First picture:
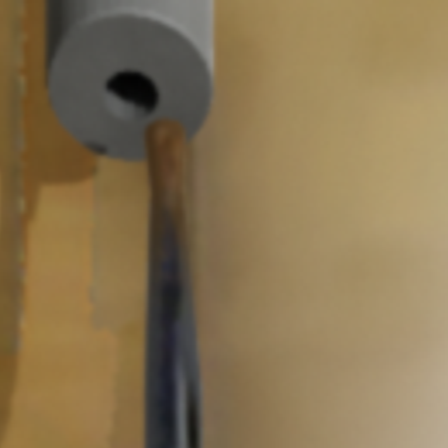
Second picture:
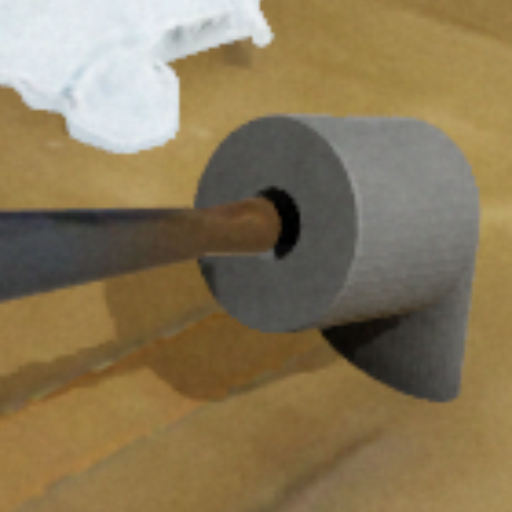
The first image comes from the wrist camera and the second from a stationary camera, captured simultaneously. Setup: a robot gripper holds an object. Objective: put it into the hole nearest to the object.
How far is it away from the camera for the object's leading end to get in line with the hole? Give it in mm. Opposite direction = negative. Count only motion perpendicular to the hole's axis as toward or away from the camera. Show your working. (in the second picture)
The second picture: leading end at (258, 225), hole at (272, 223)
The first picture: leading end at (164, 136), hole at (130, 96)
Let g be the gap along the axis, d the offset away from the second picture's camera, and s the offset downward in the second picture
s ≈ 0.0 mm
In the second picture it looks 1.2 mm out along the axis: 0.67 g + 0.74 d = 1.2
In the first picture it looks 4.1 mm across the axis (right is positive): -0.84 d + 0.54 s = 4.1
Solving: g = 7.2 mm, d = -4.9 mm
Answer: 4.9
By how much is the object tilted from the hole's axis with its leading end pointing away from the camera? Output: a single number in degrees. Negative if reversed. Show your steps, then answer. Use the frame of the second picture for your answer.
If it were straight, the object would be seen about 42° from end-on
It's seen about 43° from end-on
Its tail end leans 43 - 42 = 1° away from the camera, so its leading end points towards the camera
Answer: -1
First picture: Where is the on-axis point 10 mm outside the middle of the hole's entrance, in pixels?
(131, 174)
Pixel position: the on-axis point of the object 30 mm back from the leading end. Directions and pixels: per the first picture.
(168, 382)
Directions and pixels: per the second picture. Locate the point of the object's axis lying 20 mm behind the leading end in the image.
(74, 245)
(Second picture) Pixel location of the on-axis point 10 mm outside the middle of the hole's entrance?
(194, 229)
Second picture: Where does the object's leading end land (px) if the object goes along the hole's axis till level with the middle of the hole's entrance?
(311, 221)
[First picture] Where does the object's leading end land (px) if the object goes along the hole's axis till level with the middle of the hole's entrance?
(163, 78)
